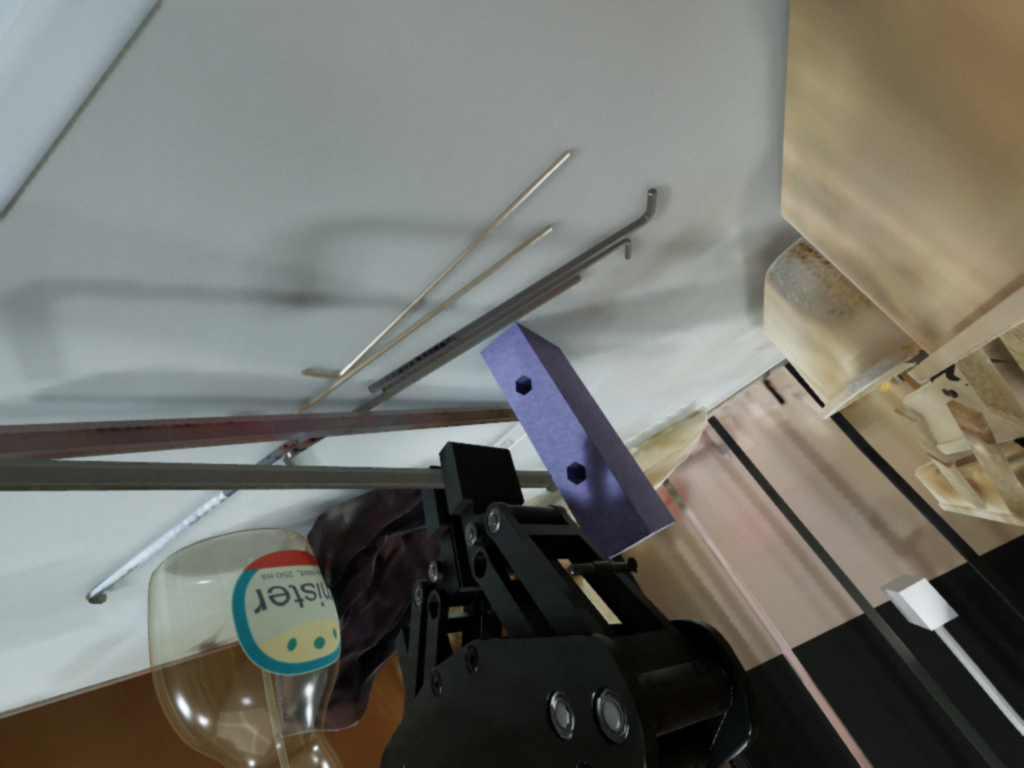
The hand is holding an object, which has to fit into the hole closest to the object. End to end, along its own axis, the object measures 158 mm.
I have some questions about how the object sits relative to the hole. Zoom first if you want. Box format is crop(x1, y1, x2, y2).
crop(510, 420, 610, 520)
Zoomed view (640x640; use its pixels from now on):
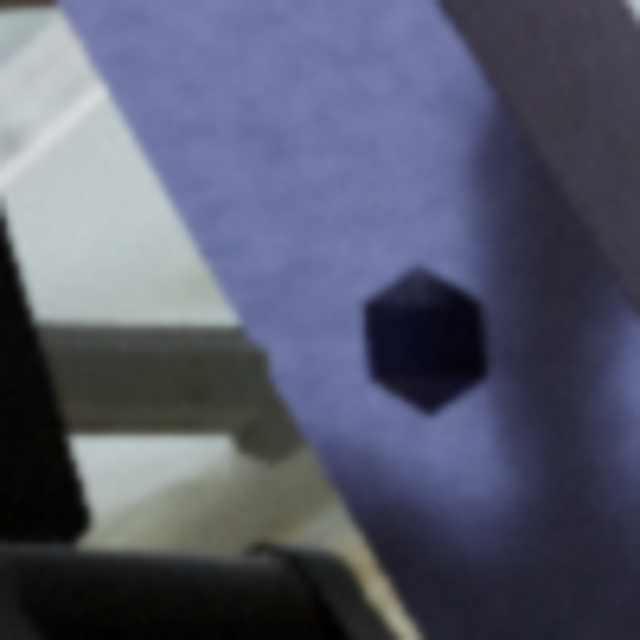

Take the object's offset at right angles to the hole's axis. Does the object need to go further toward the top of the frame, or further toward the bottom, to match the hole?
Further toward the top

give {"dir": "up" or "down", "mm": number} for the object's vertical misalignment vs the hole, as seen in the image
{"dir": "down", "mm": 2}

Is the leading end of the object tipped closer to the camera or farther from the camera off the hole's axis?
closer

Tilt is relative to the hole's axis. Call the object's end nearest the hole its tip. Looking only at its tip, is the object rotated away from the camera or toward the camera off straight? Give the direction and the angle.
Toward the camera, 24.4°

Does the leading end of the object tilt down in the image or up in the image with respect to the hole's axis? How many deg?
down, 0.7°

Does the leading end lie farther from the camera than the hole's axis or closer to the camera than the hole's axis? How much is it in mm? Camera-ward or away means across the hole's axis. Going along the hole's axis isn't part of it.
0 mm
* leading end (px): (244, 380)
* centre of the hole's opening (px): (424, 340)
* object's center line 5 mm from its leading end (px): (165, 379)
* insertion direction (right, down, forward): [0.49, 0.17, 0.86]
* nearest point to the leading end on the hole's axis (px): (238, 338)
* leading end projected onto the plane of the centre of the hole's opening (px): (430, 376)
